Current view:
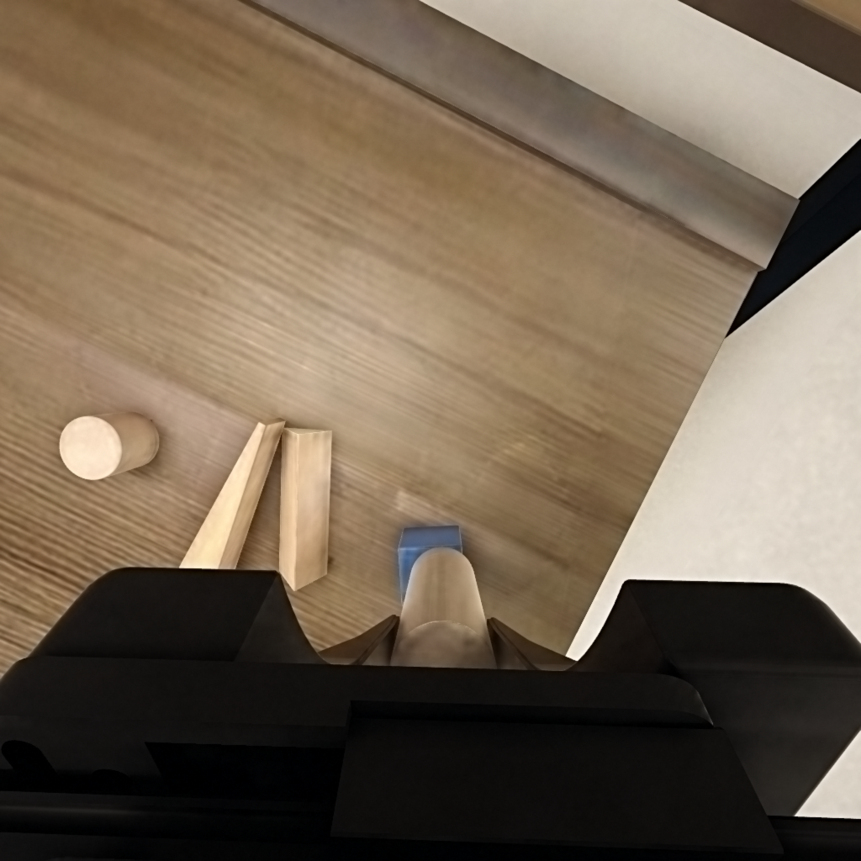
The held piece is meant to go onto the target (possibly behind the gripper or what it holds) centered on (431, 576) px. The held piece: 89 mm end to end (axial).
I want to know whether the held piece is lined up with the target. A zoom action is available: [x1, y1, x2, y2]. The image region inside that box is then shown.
[290, 470, 570, 750]
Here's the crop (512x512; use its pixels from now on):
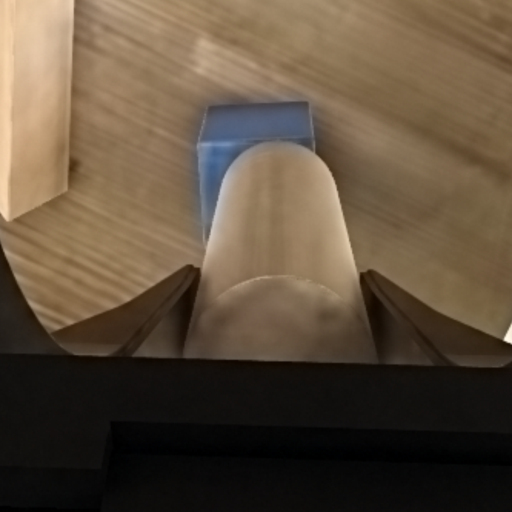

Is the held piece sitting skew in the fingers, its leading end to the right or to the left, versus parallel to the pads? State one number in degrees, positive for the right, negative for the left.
0

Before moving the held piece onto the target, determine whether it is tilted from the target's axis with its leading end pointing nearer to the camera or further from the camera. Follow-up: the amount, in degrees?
Further, 7°

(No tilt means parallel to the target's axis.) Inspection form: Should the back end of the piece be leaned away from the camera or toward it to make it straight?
The back end should be leaned 7° away from the camera.

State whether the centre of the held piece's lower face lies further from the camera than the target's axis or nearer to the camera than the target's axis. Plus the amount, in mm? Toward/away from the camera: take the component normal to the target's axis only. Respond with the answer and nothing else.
Further, 0.3 mm

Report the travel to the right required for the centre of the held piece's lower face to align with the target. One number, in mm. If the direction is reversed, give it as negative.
-4.9

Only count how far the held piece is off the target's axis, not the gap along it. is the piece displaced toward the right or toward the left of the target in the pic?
toward the right
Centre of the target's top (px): (258, 194)
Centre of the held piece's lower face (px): (278, 199)
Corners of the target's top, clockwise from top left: (196, 141), (314, 136), (320, 247), (203, 252)
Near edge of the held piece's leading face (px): (279, 140)
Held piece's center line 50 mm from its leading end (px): (279, 275)
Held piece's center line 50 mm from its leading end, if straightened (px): (280, 308)
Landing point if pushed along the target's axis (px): (278, 196)
